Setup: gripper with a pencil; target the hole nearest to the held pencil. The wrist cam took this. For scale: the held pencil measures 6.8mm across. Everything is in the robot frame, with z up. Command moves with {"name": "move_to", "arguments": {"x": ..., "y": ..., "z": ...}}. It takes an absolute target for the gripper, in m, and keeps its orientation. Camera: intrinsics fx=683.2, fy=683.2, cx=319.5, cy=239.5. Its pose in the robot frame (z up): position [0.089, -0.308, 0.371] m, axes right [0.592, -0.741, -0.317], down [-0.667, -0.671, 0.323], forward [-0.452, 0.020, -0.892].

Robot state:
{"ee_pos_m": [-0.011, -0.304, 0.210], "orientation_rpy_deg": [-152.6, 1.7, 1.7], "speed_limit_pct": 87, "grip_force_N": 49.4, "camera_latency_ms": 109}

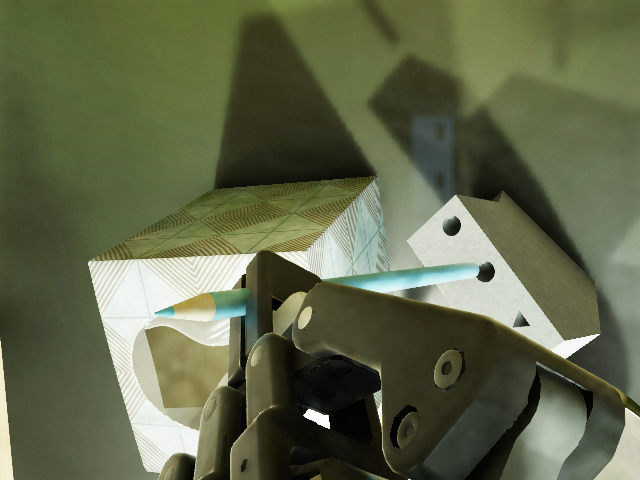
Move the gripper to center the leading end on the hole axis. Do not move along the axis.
{"name": "move_to", "arguments": {"x": -0.013, "y": -0.303, "z": 0.210}}
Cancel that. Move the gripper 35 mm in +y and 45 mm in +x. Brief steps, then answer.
Now at [-0.011, -0.304, 0.210]
Move by [0.045, 0.035, 0.000]
x: -0.011 + 0.045 = 0.034
y: -0.304 + 0.035 = -0.269
z: 0.210 + 0.000 = 0.210
=> {"name": "move_to", "arguments": {"x": 0.034, "y": -0.269, "z": 0.210}}
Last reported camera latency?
109 ms
